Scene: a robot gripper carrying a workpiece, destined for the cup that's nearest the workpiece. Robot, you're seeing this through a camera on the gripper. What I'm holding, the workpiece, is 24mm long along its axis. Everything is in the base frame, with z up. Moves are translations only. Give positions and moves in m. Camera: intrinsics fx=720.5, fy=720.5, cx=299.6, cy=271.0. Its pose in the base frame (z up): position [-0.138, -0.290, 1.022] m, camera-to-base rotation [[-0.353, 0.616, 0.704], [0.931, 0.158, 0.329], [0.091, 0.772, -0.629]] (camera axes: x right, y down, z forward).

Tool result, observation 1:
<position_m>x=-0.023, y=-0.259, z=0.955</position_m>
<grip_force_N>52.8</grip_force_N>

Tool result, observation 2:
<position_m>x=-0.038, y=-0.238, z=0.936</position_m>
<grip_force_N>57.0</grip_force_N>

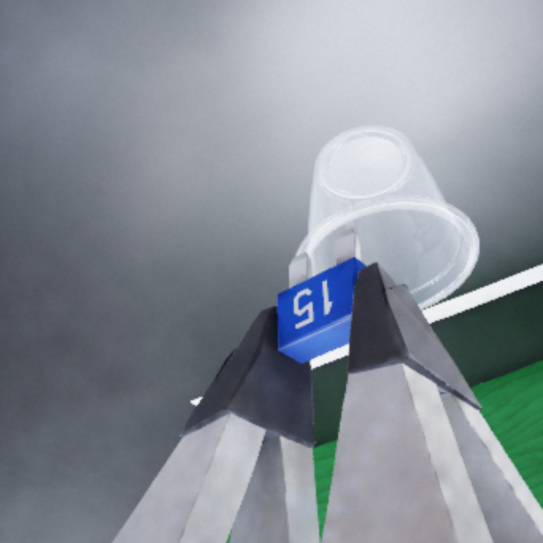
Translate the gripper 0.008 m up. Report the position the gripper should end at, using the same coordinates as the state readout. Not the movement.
x=-0.038, y=-0.238, z=0.944
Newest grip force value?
57.0 N
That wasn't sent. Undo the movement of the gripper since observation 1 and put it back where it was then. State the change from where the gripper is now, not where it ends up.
x=0.015, y=-0.021, z=0.019
